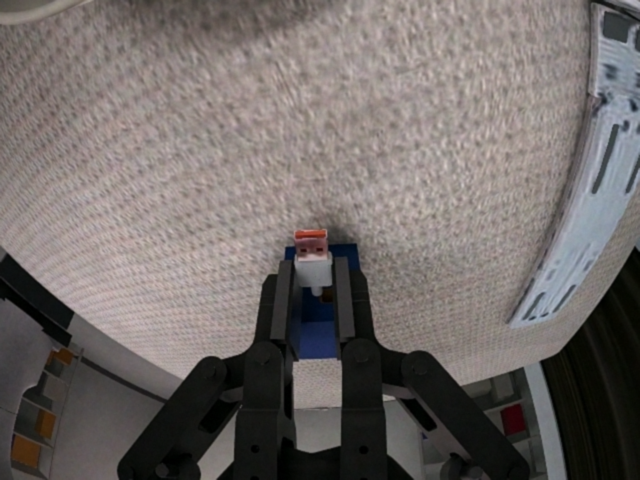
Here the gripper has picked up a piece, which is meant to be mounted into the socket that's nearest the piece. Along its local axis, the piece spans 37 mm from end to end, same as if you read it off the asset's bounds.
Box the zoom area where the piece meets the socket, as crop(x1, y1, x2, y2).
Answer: crop(260, 210, 400, 350)
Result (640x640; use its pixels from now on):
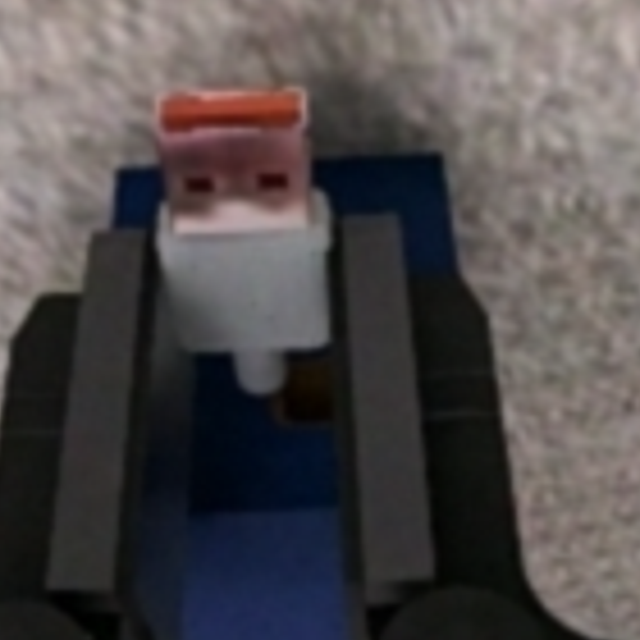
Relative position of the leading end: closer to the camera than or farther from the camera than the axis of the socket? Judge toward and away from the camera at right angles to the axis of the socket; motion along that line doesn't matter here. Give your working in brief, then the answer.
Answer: Leading end at [262, 375], socket at [353, 390]
Gap along the axis ≈ 6.6 mm
Pushed straight in, it lands at [265, 410]
Its miss has a component of 15.9 px closer to the camera
Scale that way ≈ 7.98 px/mm
Offset = 15.9 / 7.98 = 2.0 mm
Answer: Closer
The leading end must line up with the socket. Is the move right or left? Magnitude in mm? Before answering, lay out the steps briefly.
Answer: Leading end at [262, 375], socket at [353, 390]
Gap along the axis ≈ 6.6 mm
Pushed straight in, it lands at [265, 410]
Its miss has a component of 89.0 px left
Scale that way ≈ 9.59 px/mm
Offset = 89.0 / 9.59 = 9.3 mm
Answer: Right, 9.3 mm
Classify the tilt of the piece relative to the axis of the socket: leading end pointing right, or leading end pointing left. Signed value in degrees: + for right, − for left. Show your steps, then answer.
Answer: Leading end at [262, 375]
30 mm back along its center line: [237, 170]
If it were straight, that would be at [242, 170]
The difference has a component of 5.1 px left
At about 12.07 px/mm, that's 5.1 / 12.07 = 0.4 mm
Its back end leans asin(0.4 / 30) = 1° that way, so its leading end points right
Answer: 1
